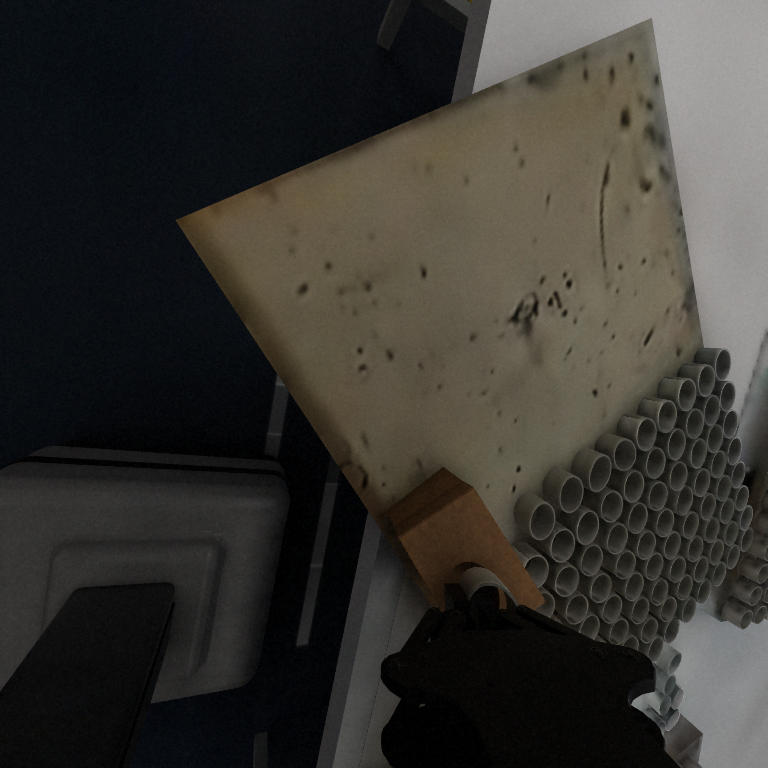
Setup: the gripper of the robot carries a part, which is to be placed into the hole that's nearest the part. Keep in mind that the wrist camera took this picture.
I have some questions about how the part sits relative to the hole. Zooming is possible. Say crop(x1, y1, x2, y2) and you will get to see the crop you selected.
crop(420, 510, 570, 660)
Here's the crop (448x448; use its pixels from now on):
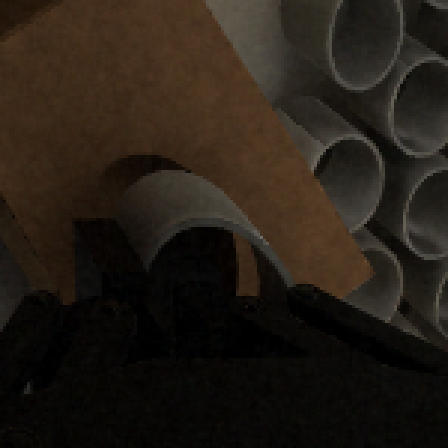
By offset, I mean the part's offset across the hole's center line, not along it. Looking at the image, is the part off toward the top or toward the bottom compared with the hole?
It's off toward the top of the image.
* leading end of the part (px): [186, 266]
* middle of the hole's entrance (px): [159, 250]
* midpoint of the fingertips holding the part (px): [122, 264]
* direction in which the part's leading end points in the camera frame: [-0.03, 0.13, 0.99]
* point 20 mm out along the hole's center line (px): [194, 308]
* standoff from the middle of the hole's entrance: 8.9 mm
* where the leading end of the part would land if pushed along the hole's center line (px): [171, 243]
